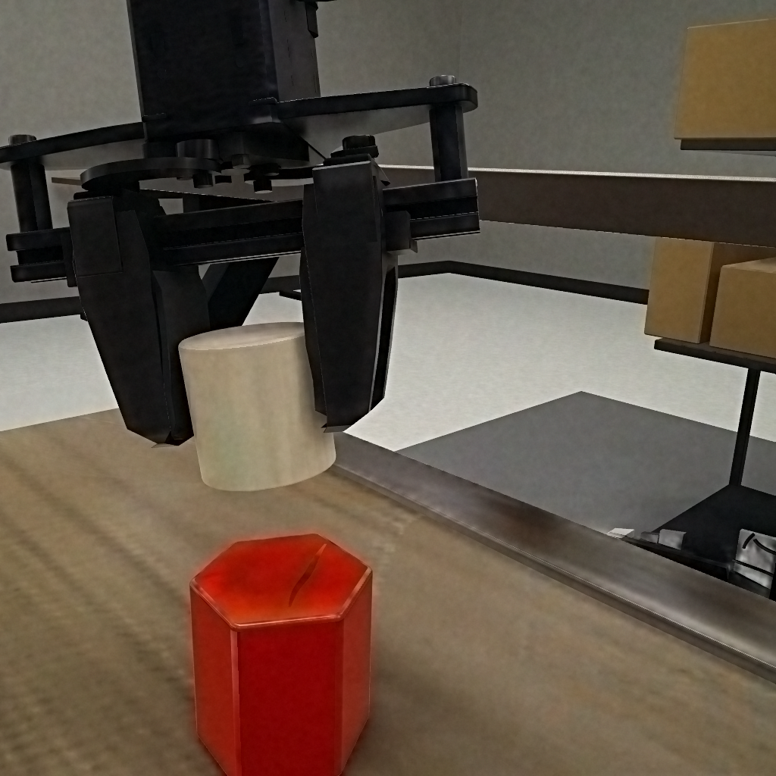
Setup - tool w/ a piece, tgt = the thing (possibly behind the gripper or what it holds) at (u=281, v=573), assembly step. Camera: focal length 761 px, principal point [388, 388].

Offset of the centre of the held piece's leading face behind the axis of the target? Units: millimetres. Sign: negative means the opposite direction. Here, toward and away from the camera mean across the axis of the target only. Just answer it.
2
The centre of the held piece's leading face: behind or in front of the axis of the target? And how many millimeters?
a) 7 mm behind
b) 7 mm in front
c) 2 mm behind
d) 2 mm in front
c
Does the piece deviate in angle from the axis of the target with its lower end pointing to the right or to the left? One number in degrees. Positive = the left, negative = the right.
-8
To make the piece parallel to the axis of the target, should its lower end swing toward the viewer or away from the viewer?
away
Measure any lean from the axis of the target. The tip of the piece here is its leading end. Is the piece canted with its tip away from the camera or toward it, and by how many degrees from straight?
Tip toward the camera, 4°
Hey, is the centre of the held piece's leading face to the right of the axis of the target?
no
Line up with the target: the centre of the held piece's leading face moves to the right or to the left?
right
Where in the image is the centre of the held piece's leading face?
[269, 467]
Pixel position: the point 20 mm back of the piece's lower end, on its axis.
[255, 378]
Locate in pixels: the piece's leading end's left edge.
[202, 477]
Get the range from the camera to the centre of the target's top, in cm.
17.9 cm
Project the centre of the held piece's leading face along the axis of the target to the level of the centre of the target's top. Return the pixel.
[271, 568]
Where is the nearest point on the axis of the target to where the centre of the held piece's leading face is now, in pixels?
[280, 471]
